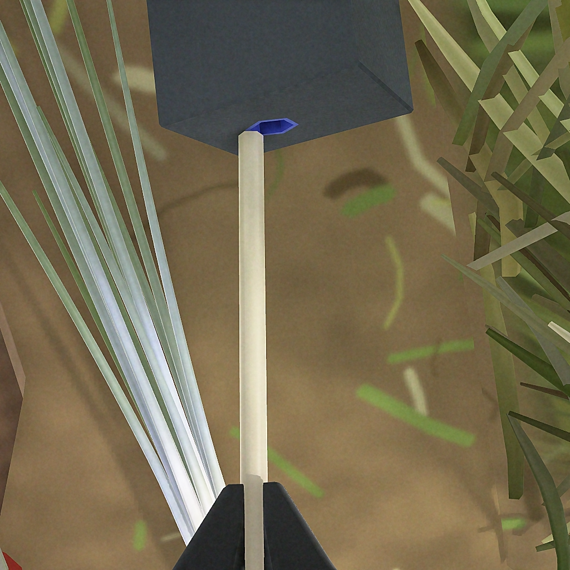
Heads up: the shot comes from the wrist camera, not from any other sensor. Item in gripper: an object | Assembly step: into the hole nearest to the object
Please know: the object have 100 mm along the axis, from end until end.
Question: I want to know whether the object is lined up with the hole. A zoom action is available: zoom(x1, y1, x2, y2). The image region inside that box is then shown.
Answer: zoom(170, 100, 340, 270)
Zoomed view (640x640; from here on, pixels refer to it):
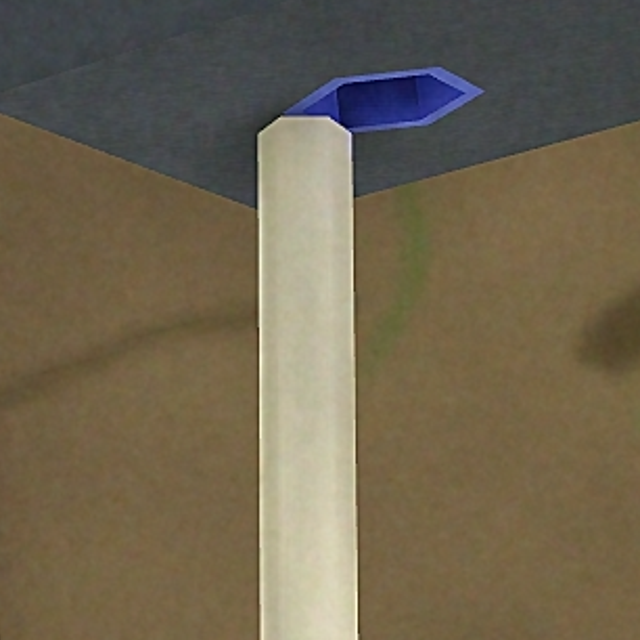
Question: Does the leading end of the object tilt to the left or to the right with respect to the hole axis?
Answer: Right
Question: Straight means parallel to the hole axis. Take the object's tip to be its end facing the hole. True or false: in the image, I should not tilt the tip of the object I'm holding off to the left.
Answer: False
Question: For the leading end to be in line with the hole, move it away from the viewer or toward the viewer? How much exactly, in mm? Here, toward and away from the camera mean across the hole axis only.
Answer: Toward, 1.7 mm
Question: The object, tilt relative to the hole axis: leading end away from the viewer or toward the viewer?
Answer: Away
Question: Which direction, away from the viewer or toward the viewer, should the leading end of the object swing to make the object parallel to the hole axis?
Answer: Toward
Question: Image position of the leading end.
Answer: [305, 133]
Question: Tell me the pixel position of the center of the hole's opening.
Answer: [383, 102]
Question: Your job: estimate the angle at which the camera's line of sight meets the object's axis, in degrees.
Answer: 66°
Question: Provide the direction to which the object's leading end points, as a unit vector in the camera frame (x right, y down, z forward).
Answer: [-0.02, -0.98, 0.19]
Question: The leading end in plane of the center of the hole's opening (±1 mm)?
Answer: Yes
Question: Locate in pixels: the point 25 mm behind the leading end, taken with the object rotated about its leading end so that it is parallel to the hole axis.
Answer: [359, 615]
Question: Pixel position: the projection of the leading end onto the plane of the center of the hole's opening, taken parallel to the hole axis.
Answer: [303, 122]
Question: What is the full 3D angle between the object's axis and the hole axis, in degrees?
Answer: 8°
